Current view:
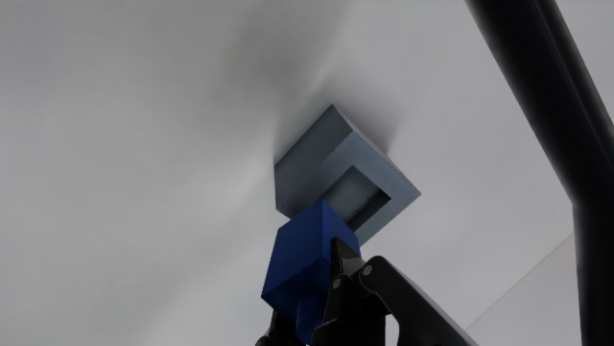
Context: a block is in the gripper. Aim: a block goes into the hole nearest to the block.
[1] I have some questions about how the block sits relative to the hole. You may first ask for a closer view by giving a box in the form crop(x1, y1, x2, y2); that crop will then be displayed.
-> crop(130, 86, 390, 346)
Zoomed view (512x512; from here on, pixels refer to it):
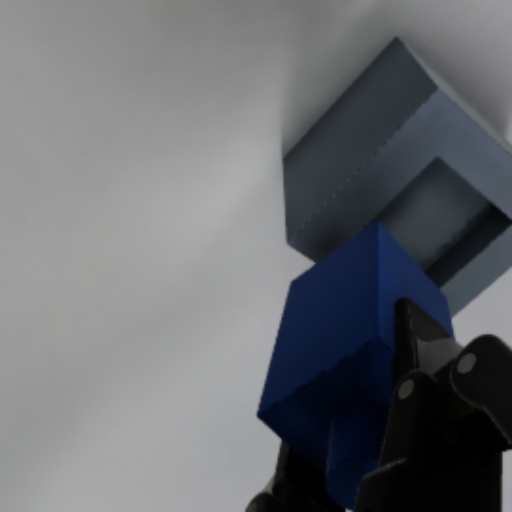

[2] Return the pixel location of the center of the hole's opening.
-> (434, 230)

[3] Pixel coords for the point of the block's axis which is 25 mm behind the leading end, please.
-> (367, 329)

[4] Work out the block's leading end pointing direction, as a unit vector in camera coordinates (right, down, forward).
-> [0.05, -0.36, 0.93]

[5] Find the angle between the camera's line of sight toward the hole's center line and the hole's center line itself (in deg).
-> 37

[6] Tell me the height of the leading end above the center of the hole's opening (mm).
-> 24

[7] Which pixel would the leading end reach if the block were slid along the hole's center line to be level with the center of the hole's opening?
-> (359, 255)

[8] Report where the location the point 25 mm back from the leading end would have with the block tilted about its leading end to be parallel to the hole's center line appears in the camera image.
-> (379, 335)

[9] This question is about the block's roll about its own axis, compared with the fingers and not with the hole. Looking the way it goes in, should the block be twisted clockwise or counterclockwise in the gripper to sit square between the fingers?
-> It should be twisted counterclockwise in the gripper.

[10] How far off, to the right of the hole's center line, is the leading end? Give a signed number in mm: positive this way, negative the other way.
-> -34

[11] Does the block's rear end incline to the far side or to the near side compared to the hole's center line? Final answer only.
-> near side

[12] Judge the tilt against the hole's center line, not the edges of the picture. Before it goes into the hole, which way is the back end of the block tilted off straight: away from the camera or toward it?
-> The back end is tilted 9° toward the camera.

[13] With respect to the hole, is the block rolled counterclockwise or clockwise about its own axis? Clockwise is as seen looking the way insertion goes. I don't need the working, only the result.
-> clockwise

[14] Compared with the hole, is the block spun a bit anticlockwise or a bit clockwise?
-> clockwise

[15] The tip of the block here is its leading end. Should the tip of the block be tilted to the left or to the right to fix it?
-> The tip should be tilted to the left.
